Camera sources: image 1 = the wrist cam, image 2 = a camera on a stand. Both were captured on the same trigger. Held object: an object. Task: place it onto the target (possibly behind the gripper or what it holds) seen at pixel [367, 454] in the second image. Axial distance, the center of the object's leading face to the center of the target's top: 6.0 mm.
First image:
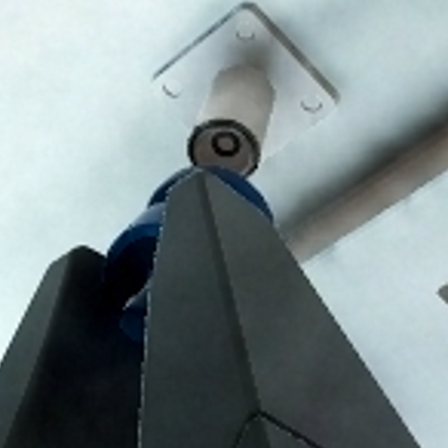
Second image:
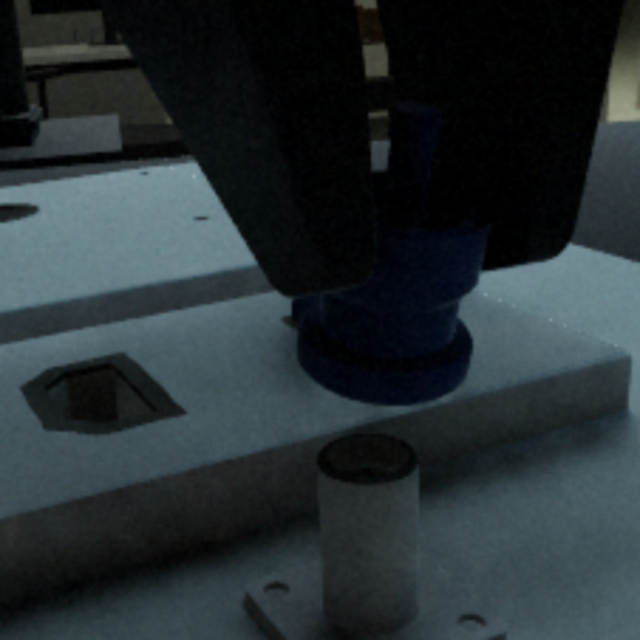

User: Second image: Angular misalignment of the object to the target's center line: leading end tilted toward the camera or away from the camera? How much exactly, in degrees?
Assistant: Away, 9°
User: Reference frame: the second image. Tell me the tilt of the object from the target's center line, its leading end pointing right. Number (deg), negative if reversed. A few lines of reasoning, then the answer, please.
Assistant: Leading end at (381, 362)
20 mm back along its center line: (413, 134)
If it were straight, that would be at (378, 124)
The difference has a component of 34.0 px right
At about 13.31 px/mm, that's 34.0 / 13.31 = 2.6 mm
Its back end leans asin(2.6 / 20) = 7° that way, so its leading end points left
So: -7
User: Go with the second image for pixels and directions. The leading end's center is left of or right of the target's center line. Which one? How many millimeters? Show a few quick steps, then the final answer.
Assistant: Leading end at (381, 362), target at (367, 454)
Gap along the axis ≈ 6.0 mm
Pushed straight on, it lands at (382, 425)
Its miss has a component of 15.3 px right
Scale that way ≈ 11.86 px/mm
Offset = 15.3 / 11.86 = 1.3 mm
So: Right, 1.3 mm
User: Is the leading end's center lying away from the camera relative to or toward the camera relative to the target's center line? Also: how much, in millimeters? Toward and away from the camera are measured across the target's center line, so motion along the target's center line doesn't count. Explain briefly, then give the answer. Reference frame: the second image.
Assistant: The second image: leading end at (381, 362), target at (367, 454)
The first image: leading end at (212, 225), target at (222, 153)
Let g be the gap along the axis, d the offset away from the second image's camera, and s the offset to the right in the second image
s ≈ 1.3 mm
In the second image it looks 7.9 mm out along the axis: 0.89 g + 0.45 d = 7.9
In the first image it looks 7.8 mm out along the axis: 0.51 g + 0.77 d + 0.39 s = 7.8
Solving: g = 6.1 mm, d = 5.4 mm
So: Away, 5.4 mm
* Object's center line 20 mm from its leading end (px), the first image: (144, 315)
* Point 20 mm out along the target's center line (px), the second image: (362, 216)
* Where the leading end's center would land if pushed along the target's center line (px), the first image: (221, 196)
